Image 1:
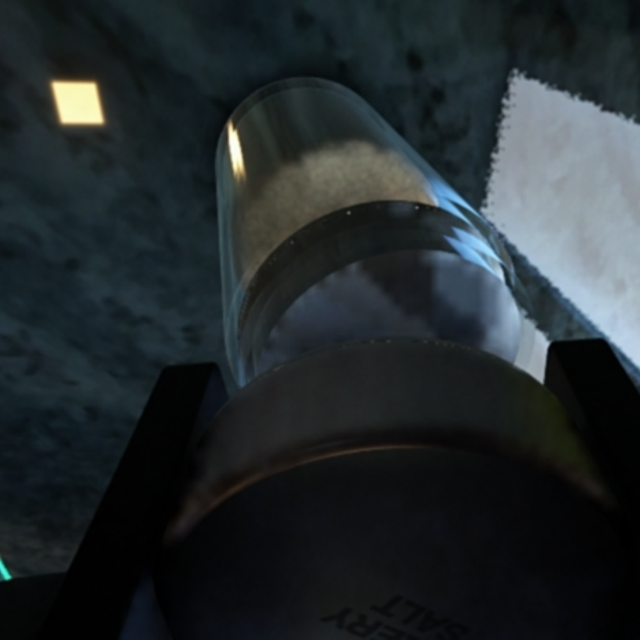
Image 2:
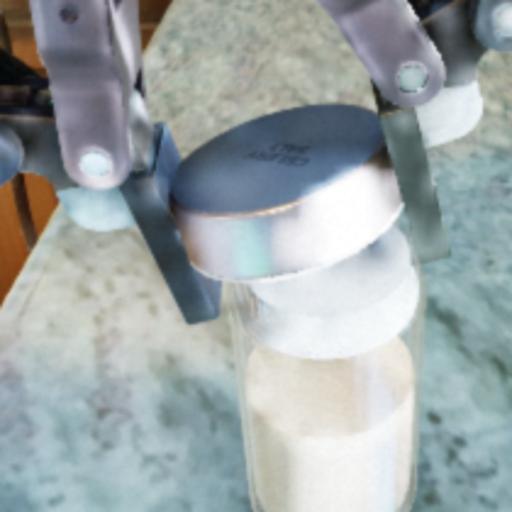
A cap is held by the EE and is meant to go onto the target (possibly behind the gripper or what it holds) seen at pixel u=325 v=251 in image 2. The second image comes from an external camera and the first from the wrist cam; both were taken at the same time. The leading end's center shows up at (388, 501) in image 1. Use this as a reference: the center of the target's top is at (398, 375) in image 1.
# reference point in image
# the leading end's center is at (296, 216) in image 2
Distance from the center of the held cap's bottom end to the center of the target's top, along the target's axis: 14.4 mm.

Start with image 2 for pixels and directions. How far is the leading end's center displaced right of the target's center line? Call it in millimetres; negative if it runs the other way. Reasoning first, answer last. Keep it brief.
Leading end at (296, 216), target at (325, 251)
Gap along the axis ≈ 14.4 mm
Pushed straight on, it lands at (299, 270)
Its miss has a component of 27.1 px left
Scale that way ≈ 4.69 px/mm
Offset = 27.1 / 4.69 = 5.8 mm
Answer: -5.8
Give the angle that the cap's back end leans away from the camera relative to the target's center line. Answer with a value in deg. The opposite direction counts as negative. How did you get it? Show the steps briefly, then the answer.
Leading end at (296, 216)
10 mm back along its center line: (282, 173)
If it were straight, that would be at (293, 175)
The difference has a component of 4.2 px farther from the camera
At about 2.94 px/mm, that's 4.2 / 2.94 = 1.4 mm
Its back end leans asin(1.4 / 10) = 8° that way, so its leading end points closer to the camera
Answer: +8
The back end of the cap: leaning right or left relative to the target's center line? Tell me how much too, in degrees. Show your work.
Leading end at (296, 216)
10 mm back along its center line: (282, 173)
If it were straight, that would be at (293, 175)
The difference has a component of 11.3 px left
At about 5.11 px/mm, that's 11.3 / 5.11 = 2.2 mm
Its back end leans asin(2.2 / 10) = 13° that way, so its leading end points right
Answer: 13 deg left
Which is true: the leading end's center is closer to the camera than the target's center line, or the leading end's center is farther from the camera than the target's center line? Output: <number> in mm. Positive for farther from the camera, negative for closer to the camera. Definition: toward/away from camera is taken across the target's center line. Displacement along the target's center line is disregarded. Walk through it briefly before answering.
Image 2: leading end at (296, 216), target at (325, 251)
Image 1: leading end at (388, 501), target at (398, 375)
Let g be the gap along the axis, d the offset away from image 2's camera, and s the offset to the right in image 2
s ≈ -5.8 mm
In image 2 it looks 7.4 mm out along the axis: 0.76 g + 0.65 d + 0.01 s = 7.4
In image 1 it looks 12.9 mm out along the axis: 0.7 g - 0.69 d + 0.18 s = 12.9
Solving: g = 14.5 mm, d = -5.5 mm
Answer: -5.5
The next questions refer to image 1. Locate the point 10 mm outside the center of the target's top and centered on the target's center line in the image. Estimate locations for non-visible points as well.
(422, 430)
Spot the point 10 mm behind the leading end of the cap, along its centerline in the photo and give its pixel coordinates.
(392, 579)
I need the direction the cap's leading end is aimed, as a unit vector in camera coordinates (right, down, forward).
[-0.02, -0.47, 0.88]
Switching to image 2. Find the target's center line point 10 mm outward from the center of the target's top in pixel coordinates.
(324, 215)
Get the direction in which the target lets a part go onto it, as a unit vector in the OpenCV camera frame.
[0.00, 0.83, 0.55]
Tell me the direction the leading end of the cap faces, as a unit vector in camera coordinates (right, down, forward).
[0.23, 0.87, 0.43]
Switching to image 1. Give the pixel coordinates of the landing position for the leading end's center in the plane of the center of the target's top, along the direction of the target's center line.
(359, 414)
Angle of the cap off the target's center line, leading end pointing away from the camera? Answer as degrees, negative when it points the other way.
+11
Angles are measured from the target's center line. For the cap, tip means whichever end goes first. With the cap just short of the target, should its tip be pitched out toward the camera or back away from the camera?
Out toward the camera
